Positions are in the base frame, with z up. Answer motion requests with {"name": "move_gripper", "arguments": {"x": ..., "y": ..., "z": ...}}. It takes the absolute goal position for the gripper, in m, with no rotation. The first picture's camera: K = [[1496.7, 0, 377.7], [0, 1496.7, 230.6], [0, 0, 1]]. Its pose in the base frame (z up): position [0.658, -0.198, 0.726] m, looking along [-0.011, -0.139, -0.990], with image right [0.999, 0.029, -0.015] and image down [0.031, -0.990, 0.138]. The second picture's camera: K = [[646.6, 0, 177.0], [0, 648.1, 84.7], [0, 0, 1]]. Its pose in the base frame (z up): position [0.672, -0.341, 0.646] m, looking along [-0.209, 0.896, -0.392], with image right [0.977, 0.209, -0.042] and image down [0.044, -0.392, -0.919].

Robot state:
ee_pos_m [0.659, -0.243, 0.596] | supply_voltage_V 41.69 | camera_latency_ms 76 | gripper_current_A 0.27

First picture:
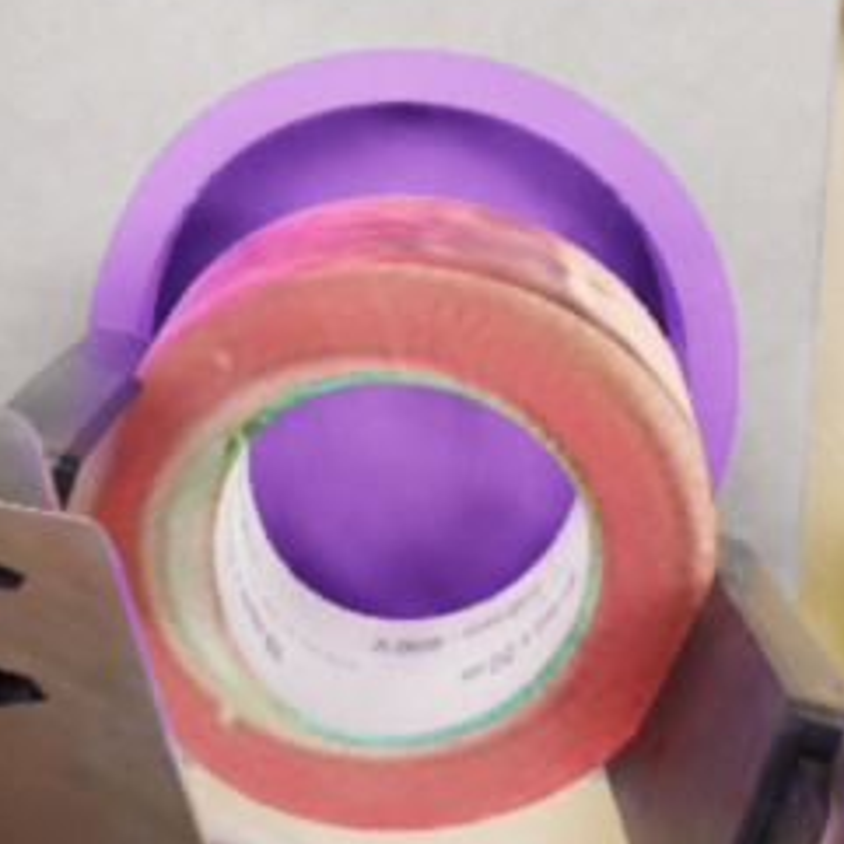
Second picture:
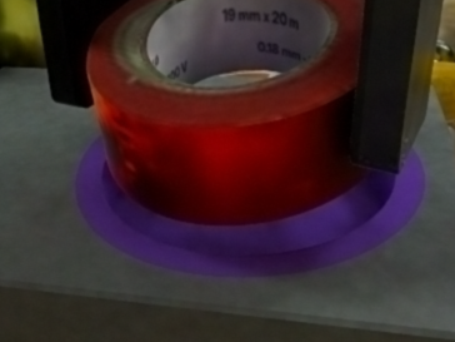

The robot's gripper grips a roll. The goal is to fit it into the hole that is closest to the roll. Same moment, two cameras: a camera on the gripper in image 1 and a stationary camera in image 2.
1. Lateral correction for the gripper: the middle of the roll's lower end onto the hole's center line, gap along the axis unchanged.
{"name": "move_gripper", "arguments": {"x": 0.658, "y": -0.239, "z": 0.596}}

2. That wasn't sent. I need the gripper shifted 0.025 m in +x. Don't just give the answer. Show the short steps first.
Now at [0.659, -0.243, 0.596]
Move by [0.025, 0.000, 0.000]
x: 0.659 + 0.025 = 0.684
y: -0.243 + 0.000 = -0.243
z: 0.596 + 0.000 = 0.596
Answer: {"name": "move_gripper", "arguments": {"x": 0.684, "y": -0.243, "z": 0.596}}
